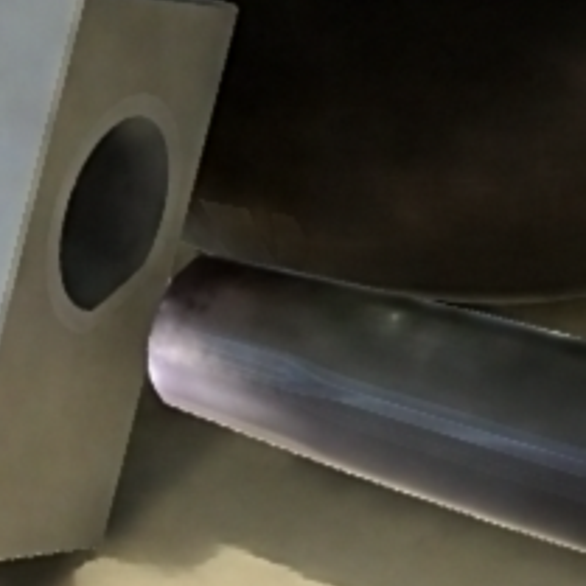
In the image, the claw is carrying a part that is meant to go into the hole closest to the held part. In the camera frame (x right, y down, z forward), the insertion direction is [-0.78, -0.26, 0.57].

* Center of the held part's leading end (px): (185,327)
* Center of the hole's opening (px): (115,213)
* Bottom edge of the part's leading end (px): (162,401)
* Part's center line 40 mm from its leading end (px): (558,437)
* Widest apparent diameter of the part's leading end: 156 px
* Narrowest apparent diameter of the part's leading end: 71 px
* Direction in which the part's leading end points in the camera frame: [-0.78, -0.22, 0.59]
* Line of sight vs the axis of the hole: 62 degrees
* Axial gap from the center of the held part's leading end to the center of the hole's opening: 9.0 mm
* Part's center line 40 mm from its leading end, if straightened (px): (556,452)
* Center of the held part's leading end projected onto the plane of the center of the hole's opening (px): (108,301)
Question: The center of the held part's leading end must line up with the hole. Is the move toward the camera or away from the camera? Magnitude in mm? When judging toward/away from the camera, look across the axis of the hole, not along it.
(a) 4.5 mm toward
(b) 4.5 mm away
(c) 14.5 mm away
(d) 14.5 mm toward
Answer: a
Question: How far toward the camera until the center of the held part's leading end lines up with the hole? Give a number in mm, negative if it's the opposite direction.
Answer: 4.5
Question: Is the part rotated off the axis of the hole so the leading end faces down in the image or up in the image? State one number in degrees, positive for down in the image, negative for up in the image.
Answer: 2
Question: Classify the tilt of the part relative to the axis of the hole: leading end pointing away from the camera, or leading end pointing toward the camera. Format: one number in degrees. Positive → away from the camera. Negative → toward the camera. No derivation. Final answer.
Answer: 1
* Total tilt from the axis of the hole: 2 degrees
